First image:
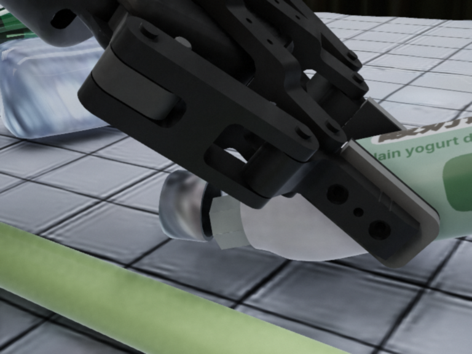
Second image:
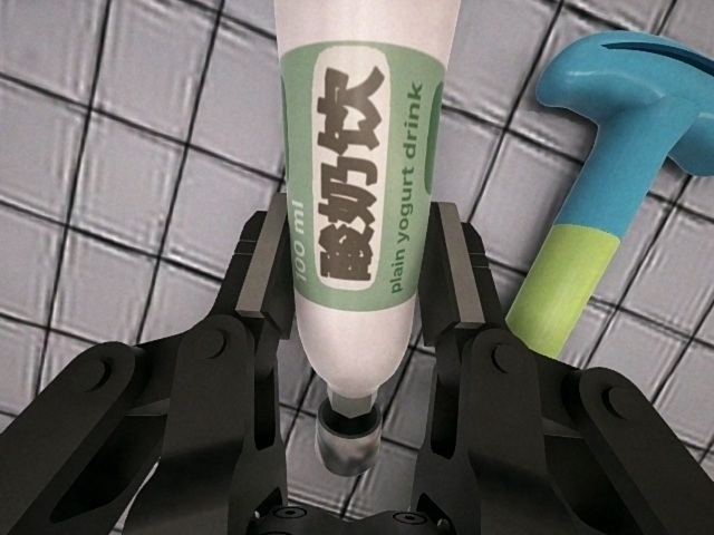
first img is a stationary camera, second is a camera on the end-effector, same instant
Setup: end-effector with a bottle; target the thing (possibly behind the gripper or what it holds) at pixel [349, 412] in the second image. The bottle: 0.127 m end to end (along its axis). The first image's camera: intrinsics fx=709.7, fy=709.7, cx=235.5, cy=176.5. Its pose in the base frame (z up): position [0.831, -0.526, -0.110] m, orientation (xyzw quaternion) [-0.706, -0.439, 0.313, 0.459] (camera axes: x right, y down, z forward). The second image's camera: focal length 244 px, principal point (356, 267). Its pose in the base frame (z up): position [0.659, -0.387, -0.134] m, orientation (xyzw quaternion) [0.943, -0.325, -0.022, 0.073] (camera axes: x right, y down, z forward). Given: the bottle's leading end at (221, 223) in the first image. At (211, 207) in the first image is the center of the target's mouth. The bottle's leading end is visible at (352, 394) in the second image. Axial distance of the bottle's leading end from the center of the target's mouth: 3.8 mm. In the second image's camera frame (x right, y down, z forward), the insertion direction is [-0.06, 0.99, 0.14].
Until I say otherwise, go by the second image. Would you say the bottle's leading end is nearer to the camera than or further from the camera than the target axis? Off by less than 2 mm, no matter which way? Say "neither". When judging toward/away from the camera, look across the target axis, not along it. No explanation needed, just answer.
further
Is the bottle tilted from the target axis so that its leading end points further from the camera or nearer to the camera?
further
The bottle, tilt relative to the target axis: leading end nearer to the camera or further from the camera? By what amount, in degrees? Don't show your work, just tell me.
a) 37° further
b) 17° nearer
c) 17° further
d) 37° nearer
c
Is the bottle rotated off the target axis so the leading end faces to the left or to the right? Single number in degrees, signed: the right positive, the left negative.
1
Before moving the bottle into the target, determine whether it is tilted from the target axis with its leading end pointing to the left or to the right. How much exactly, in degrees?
1° right
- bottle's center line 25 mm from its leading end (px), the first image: (286, 211)
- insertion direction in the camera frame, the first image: [-0.96, -0.08, 0.27]
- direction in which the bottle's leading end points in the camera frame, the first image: [-0.91, 0.19, 0.36]
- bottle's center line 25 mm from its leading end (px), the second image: (354, 347)
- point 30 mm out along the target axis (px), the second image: (354, 339)
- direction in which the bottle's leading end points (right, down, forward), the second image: [-0.04, 0.91, 0.42]
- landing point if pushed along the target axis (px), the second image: (351, 402)
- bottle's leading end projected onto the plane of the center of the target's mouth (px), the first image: (211, 222)
